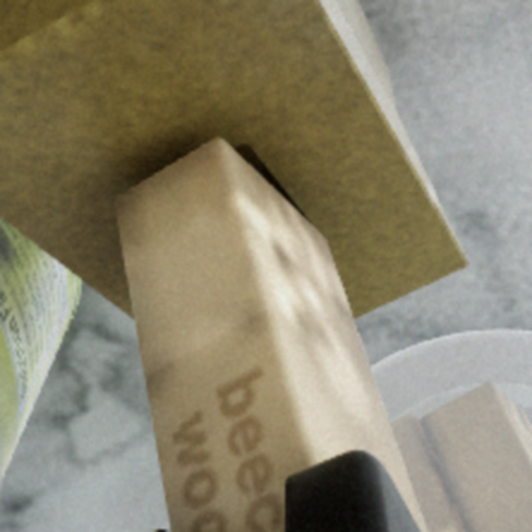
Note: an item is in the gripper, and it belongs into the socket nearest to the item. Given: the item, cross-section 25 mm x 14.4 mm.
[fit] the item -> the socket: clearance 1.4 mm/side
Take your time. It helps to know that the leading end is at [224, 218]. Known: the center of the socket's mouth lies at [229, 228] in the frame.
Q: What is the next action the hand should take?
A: Tilt the item's rear end 5° away from the camera, pivoting on its leading end. Twist it 6° clockwise, as seen from its rear end. Move the item 7.0 mm away from the camera. Then slide it straight in.

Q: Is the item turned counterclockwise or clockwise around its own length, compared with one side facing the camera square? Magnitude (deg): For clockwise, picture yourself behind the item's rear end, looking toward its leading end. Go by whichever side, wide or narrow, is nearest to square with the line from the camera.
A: Counterclockwise, 23°
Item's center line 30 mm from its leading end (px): [287, 453]
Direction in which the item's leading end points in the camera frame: [-0.22, -0.69, 0.69]
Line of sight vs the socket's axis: 56°
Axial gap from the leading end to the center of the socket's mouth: 3.0 mm
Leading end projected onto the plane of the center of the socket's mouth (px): [218, 197]
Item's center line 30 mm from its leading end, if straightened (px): [300, 460]
